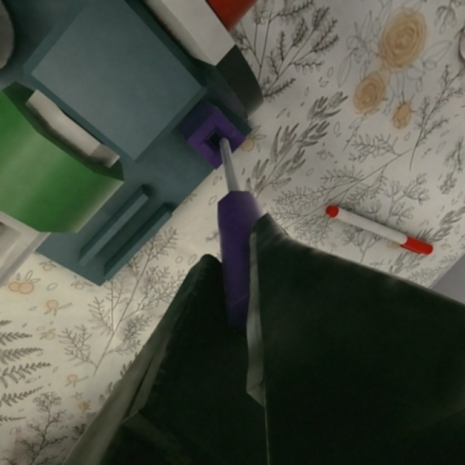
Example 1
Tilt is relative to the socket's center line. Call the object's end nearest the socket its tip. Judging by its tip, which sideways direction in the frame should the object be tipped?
Left

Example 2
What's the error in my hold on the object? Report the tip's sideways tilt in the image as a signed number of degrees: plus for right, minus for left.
11°

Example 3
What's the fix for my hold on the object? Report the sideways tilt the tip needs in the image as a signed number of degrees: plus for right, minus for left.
-11°

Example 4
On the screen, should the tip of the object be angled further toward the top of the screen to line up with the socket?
No

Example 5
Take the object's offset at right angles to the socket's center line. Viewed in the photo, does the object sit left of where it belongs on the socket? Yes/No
No
